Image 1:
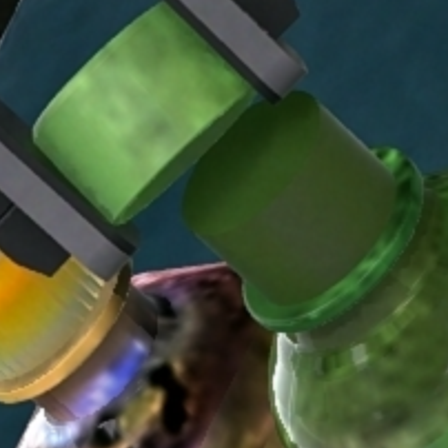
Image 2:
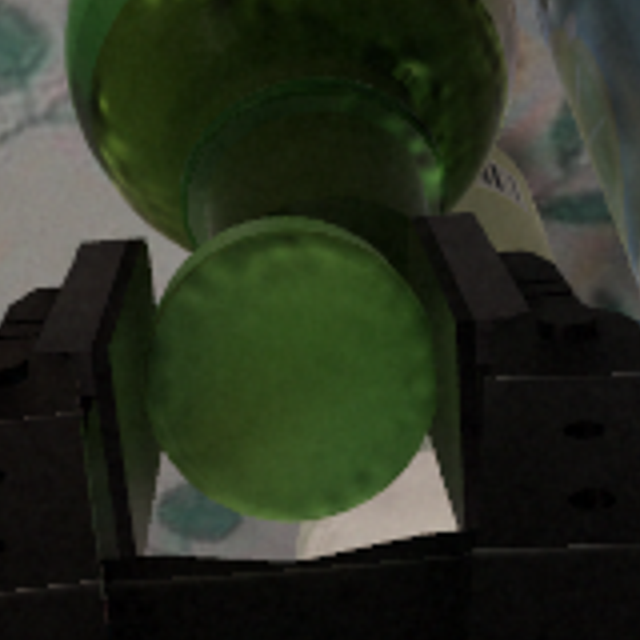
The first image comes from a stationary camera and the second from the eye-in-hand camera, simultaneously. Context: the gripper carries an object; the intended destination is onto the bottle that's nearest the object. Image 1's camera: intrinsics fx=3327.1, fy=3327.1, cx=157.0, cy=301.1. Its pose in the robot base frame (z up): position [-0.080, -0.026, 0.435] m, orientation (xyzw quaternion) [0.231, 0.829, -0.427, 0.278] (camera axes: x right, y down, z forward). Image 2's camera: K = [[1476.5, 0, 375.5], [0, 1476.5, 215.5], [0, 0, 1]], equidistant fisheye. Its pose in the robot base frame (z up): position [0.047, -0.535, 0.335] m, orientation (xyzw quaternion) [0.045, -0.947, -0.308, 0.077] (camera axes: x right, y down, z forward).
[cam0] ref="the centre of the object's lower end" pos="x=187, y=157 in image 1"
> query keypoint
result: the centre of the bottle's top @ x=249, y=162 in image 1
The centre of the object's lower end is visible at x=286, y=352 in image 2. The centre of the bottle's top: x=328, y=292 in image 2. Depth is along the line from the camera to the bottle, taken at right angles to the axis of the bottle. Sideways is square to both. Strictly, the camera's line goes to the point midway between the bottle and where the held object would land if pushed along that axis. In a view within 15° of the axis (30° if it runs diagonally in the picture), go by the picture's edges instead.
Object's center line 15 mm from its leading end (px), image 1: x=115, y=81
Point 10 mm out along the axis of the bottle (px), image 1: x=204, y=119
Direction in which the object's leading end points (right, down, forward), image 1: [0.69, 0.72, -0.06]
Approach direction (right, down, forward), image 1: [0.66, 0.58, 0.48]
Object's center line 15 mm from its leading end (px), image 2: x=291, y=376
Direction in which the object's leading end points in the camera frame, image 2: [-0.09, -0.06, 0.99]
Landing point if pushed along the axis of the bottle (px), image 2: x=280, y=303
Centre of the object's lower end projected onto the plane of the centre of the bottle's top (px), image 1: x=225, y=191
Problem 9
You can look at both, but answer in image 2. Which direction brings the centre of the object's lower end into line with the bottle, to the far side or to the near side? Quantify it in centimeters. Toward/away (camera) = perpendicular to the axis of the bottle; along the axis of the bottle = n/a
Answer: Near side, 0.08 cm
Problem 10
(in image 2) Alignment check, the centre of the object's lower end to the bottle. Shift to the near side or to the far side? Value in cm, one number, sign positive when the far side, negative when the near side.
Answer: -0.08
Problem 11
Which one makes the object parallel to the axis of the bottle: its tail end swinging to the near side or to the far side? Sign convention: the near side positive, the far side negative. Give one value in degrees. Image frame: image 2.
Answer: -32.6
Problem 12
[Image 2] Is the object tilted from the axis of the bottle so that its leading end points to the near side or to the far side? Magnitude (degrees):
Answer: Far side, 32.6°
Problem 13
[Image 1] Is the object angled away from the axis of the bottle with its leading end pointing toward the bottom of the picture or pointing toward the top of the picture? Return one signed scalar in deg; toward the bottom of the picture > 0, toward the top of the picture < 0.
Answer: 3.4
